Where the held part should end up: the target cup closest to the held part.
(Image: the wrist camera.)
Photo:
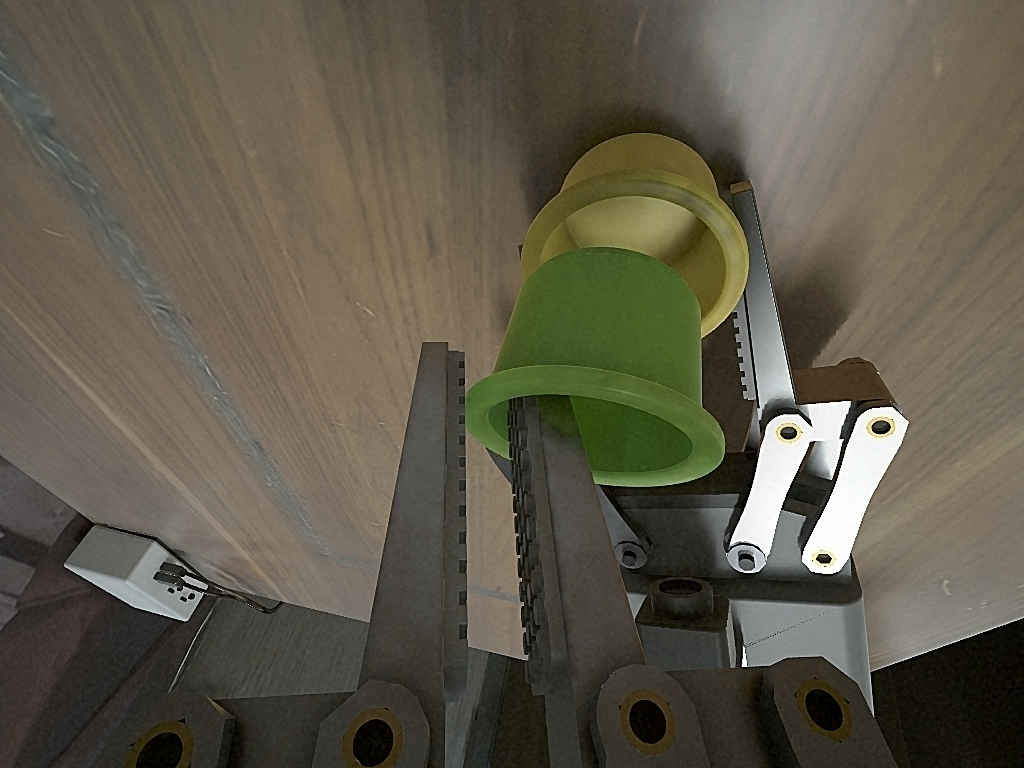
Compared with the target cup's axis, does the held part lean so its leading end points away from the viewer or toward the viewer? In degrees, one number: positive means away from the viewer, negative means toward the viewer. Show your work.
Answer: Leading end at (607, 302)
30 mm back along its center line: (588, 424)
If it were straight, that would be at (593, 407)
The difference has a component of 20.6 px away from the viewer
At about 3.11 px/mm, that's 20.6 / 3.11 = 6.6 mm
Its tail end leans asin(6.6 / 30) = 13° that way, so its leading end points toward the viewer
Final answer: -13
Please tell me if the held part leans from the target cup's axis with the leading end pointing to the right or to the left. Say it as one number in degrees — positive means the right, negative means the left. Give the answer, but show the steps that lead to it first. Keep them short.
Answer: Leading end at (607, 302)
30 mm back along its center line: (588, 424)
If it were straight, that would be at (593, 407)
The difference has a component of 3.6 px to the left
At about 5.24 px/mm, that's 3.6 / 5.24 = 0.7 mm
Its tail end leans asin(0.7 / 30) = 1° that way, so its leading end points to the right
Final answer: 1
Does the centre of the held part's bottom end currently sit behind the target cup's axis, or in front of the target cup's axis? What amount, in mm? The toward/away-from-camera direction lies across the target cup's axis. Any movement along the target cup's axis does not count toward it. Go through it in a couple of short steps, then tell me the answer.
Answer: Leading end at (607, 302), target cup at (628, 281)
Gap along the axis ≈ 14.7 mm
Pushed straight in, it lands at (613, 262)
Its miss has a component of 17.8 px toward the viewer
Scale that way ≈ 3.33 px/mm
Offset = 17.8 / 3.33 = 5.3 mm
Final answer: in front, 5.3 mm
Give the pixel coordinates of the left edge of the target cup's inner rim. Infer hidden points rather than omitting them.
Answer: (537, 274)
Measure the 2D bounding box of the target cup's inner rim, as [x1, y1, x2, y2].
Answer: [537, 197, 726, 345]
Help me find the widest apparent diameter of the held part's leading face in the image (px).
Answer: 166 px
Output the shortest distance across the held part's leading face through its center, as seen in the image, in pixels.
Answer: 99 px
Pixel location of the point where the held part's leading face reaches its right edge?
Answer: (691, 311)
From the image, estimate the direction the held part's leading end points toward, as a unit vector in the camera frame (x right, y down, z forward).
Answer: [0.21, -0.88, 0.44]
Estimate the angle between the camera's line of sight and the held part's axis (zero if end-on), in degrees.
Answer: 54 deg
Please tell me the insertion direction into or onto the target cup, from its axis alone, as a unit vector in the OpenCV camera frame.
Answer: [0.20, -0.75, 0.62]
